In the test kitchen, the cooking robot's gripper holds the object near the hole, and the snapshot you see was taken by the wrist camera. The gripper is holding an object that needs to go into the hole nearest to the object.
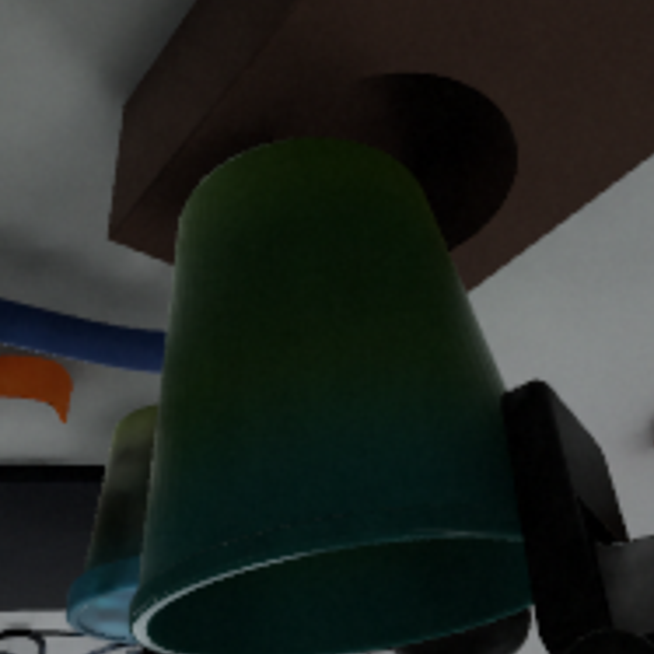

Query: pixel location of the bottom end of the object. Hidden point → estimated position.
[303, 224]
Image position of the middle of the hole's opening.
[387, 185]
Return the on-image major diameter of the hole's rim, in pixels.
266 px
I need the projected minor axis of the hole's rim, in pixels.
193 px
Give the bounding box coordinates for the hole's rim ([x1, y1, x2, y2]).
[255, 72, 517, 271]
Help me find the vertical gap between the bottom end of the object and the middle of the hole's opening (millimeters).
9.2 mm
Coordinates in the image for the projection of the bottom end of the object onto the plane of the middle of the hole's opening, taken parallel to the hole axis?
[299, 194]
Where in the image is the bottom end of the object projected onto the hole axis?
[394, 214]
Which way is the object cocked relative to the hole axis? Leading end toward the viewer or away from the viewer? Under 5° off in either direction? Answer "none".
none
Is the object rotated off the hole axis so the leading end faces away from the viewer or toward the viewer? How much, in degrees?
Toward, 3.7°
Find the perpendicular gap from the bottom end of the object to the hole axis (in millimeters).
19.5 mm
